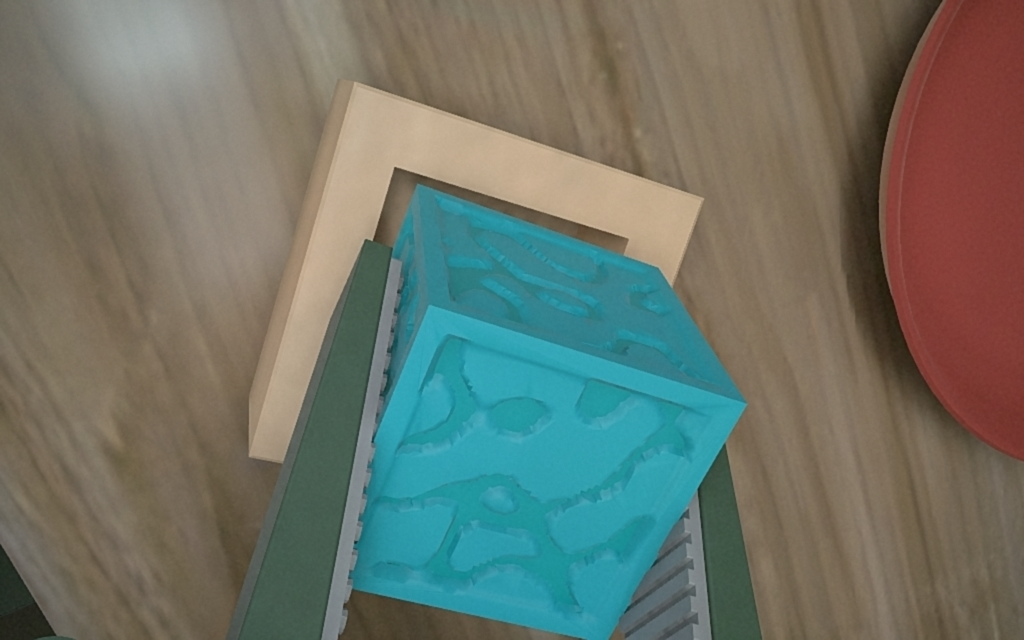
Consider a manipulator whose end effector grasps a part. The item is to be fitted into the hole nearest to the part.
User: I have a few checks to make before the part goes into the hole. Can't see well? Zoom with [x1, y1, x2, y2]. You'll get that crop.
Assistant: [220, 90, 740, 610]
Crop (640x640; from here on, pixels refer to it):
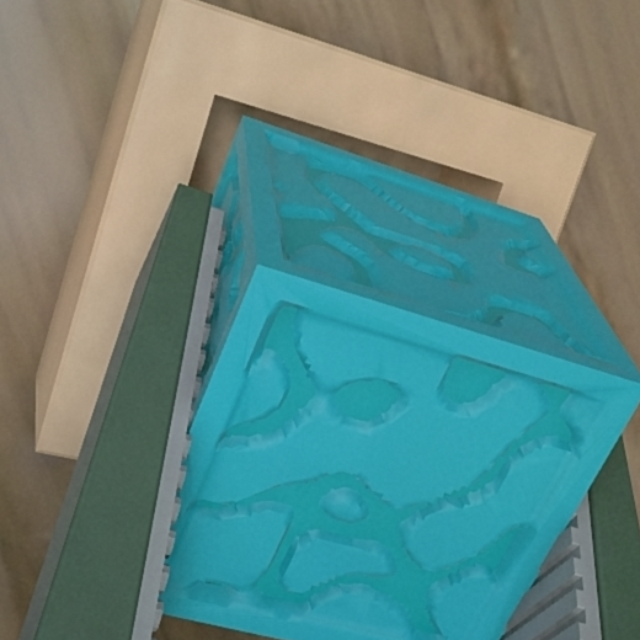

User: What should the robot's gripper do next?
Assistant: Swing the part's rear end 8° right and 11° up in the image, pivoting on its leading end. Then guide it straight in.

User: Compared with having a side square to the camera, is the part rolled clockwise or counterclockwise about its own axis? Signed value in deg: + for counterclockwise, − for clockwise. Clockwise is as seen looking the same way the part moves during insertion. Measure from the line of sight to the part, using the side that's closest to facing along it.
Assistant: -33
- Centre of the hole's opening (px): (318, 288)
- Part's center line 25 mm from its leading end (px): (354, 388)
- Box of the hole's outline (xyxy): [125, 94, 503, 457]
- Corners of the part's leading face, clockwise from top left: (242, 115), (539, 218), (414, 464), (139, 389)
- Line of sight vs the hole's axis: 20°
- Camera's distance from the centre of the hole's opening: 19.3 cm
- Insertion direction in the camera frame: [-0.26, -0.26, 0.93]
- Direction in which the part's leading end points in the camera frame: [-0.12, -0.45, 0.88]
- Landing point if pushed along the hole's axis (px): (320, 286)
